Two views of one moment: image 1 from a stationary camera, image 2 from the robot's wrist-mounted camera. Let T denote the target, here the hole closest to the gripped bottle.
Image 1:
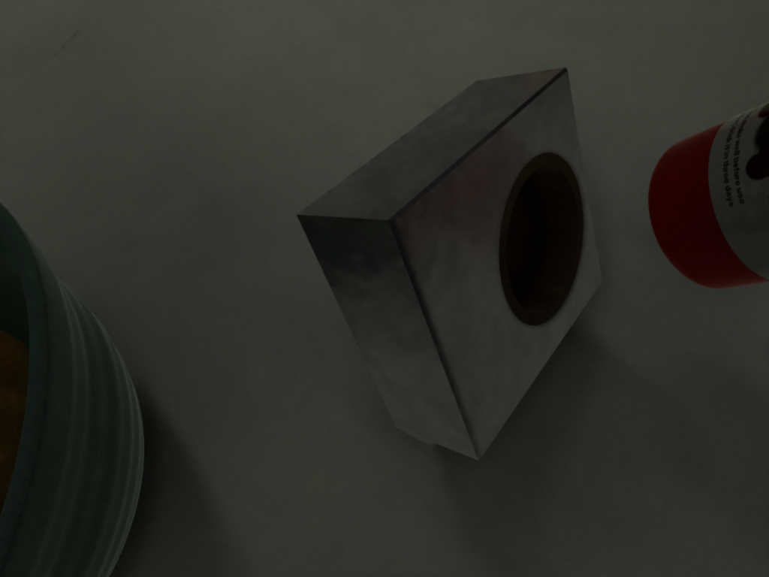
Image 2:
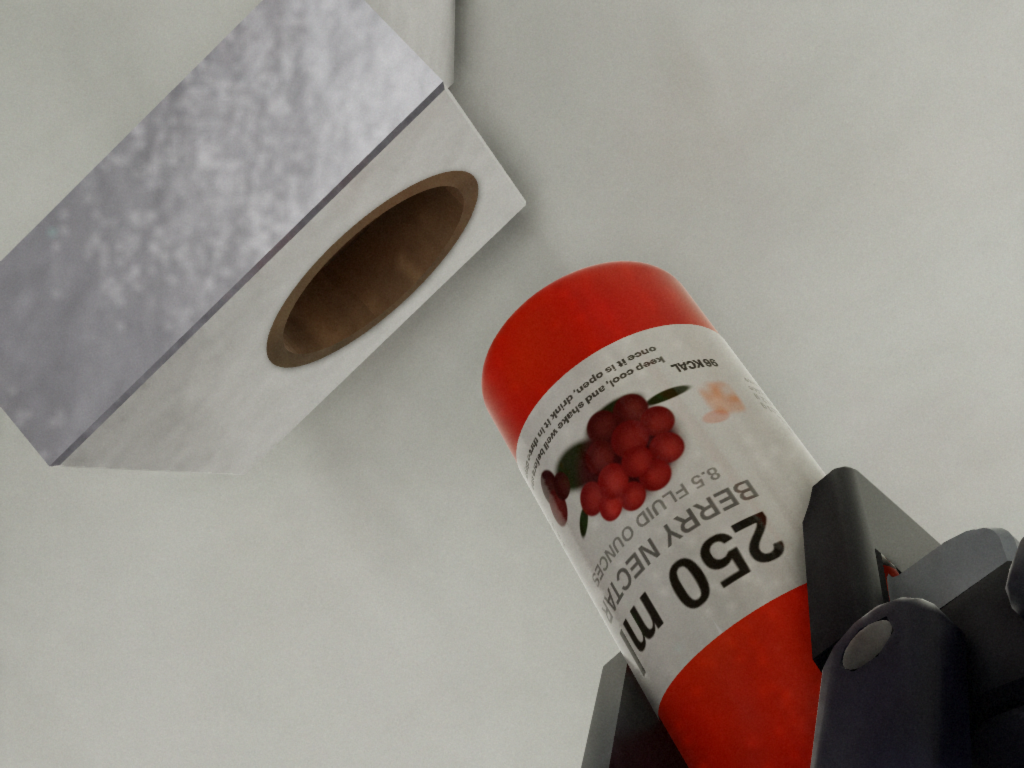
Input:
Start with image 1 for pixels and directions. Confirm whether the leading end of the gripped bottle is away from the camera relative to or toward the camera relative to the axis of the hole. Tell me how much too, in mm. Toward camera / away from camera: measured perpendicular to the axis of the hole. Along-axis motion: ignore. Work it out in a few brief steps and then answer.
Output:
Image 1: leading end at (693, 217), hole at (545, 240)
Image 2: leading end at (576, 337), hole at (375, 272)
Let g be the gap along the axis, d the offset away from image 1's camera, and s the offset downward in image 1
s ≈ -6.8 mm
In image 1 it looks 29.5 mm out along the axis: 0.89 g + 0.46 d + 0.01 s = 29.5
In image 2 it looks 14.5 mm across the axis (right is positive): 0.88 d - 0.47 s = 14.5
Solving: g = 26.6 mm, d = 12.8 mm
Answer: Away, 12.8 mm
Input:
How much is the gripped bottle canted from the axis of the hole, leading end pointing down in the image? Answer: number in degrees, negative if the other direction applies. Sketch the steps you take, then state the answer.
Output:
Leading end at (693, 217)
10 mm back along its center line: (740, 203)
If it were straight, that would be at (749, 219)
The difference has a component of 14.8 px up in the image
At about 5.17 px/mm, that's 14.8 / 5.17 = 2.9 mm
Its rear end leans asin(2.9 / 10) = 17° that way, so its leading end points down in the image
Answer: +17
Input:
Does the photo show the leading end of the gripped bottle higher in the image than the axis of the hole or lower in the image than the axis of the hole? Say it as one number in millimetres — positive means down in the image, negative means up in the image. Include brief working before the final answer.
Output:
Leading end at (693, 217), hole at (545, 240)
Gap along the axis ≈ 26.7 mm
Pushed straight in, it lands at (573, 213)
Its miss has a component of 29.2 px up in the image
Scale that way ≈ 4.29 px/mm
Offset = 29.2 / 4.29 = 6.8 mm
Answer: -6.8
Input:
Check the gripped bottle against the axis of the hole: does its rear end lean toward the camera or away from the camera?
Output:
Toward
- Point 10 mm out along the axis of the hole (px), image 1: (588, 243)
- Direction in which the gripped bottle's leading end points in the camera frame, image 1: [-0.41, 0.15, 0.90]
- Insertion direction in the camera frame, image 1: [-0.73, -0.13, 0.68]
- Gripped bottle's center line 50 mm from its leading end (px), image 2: (768, 631)
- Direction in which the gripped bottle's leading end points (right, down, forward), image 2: [-0.41, -0.70, 0.58]
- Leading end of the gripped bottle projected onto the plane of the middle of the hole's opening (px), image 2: (450, 204)
